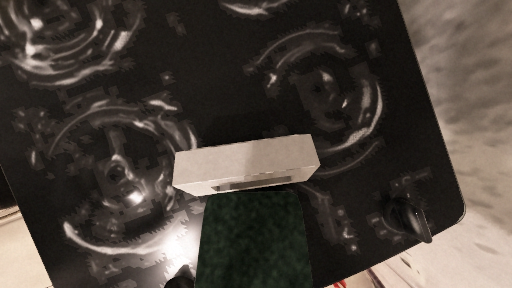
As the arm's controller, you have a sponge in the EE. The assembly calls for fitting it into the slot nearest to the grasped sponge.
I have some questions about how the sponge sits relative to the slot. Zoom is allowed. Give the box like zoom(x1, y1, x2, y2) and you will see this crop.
zoom(120, 98, 310, 288)
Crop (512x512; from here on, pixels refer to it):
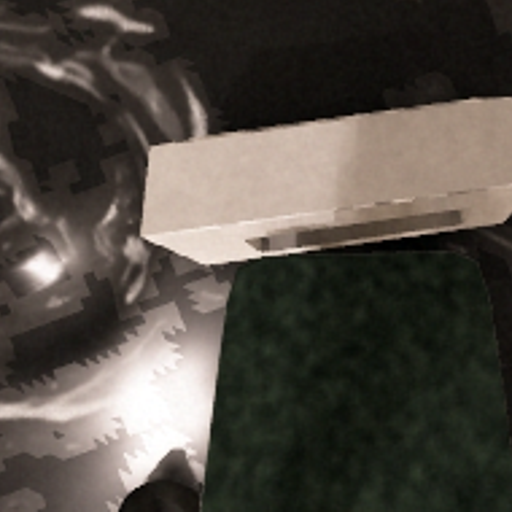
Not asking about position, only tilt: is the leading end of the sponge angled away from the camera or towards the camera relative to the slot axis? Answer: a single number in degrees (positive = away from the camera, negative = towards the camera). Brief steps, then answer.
If it were straight, the sponge would be seen about 79° from end-on
It's seen about 78° from end-on
Its back end leans 79 - 78 = 1° towards the camera, so its leading end points away from the camera
So: +1
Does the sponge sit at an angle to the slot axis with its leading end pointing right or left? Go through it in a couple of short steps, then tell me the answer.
Leading end at (358, 258)
50 mm back along its center line: (360, 452)
If it were straight, that would be at (380, 449)
The difference has a component of 20.3 px left
At about 3.79 px/mm, that's 20.3 / 3.79 = 5.4 mm
Its back end leans asin(5.4 / 50) = 6° that way, so its leading end points right
So: right
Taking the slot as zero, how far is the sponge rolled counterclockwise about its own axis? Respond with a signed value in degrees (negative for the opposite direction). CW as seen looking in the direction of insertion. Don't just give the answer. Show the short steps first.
Across its leading end, its midline runs from (258, 260) to (458, 255)
Matched to the slot, that would run from (259, 261) to (458, 254)
So it's rolled about 2° clockwise
So: -2
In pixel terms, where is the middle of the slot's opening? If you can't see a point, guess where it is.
(360, 231)
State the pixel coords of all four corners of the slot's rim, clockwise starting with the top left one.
(242, 239), (473, 207), (463, 224), (260, 253)
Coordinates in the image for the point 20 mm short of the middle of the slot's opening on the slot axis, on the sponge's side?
(367, 291)
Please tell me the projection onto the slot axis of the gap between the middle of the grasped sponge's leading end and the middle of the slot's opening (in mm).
11.0 mm
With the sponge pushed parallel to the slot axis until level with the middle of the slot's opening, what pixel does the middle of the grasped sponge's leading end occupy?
(354, 224)
